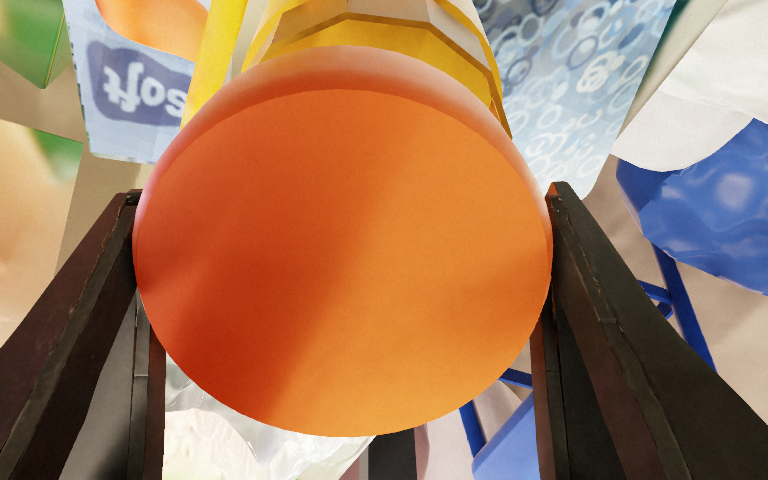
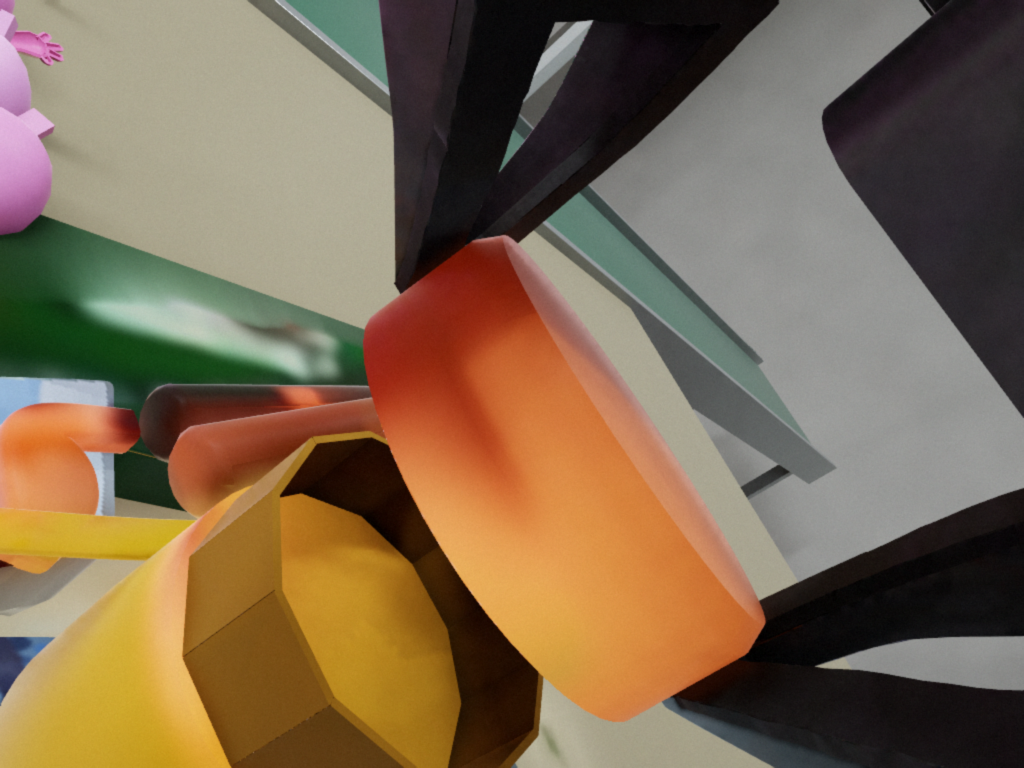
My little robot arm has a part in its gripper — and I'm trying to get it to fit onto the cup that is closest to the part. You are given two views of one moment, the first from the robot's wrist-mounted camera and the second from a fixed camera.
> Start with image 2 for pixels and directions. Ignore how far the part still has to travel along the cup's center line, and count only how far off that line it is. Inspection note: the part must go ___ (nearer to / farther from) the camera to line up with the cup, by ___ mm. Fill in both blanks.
Farther from, 3.1 mm
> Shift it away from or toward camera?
Away
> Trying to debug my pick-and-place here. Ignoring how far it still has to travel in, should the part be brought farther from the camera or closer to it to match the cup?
Farther
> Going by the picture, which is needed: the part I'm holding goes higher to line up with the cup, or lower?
lower
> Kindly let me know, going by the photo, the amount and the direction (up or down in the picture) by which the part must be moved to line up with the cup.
Down, 4.3 mm
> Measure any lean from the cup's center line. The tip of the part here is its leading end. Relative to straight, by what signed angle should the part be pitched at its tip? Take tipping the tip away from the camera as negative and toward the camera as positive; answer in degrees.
-10°
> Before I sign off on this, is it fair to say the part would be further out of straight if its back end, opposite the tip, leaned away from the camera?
Yes
